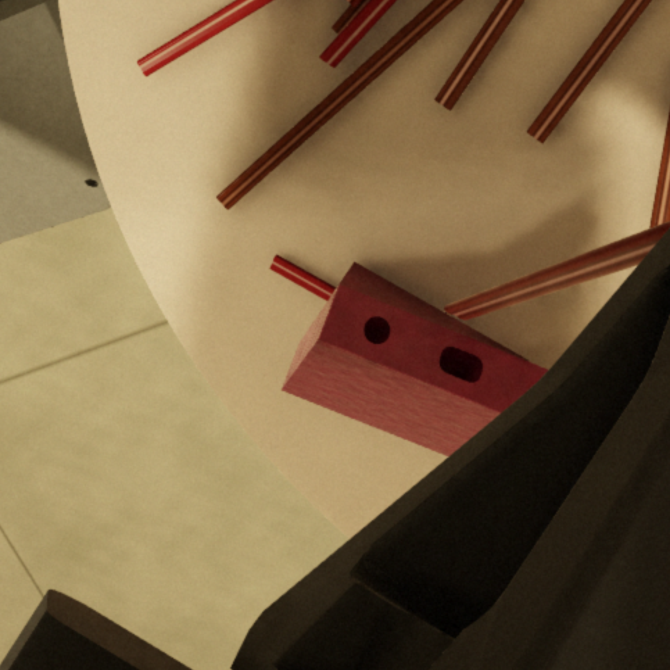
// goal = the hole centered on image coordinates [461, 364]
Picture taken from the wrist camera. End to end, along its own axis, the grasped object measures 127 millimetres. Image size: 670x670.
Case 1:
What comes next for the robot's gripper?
Swing the grasped object's back end 3 degrees left and 8 degrees up in the image, pivoting on its leading end. Move the grasped object 8.2 mm right and 5.4 mm down in the image. Then push it straight in.
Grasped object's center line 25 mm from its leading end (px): (499, 297)
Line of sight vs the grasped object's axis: 21 degrees
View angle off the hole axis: 22 degrees
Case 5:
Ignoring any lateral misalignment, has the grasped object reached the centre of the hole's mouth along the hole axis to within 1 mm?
No
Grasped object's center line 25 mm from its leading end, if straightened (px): (493, 278)
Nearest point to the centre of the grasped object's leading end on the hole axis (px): (492, 340)
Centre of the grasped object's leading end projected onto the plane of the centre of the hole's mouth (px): (428, 338)
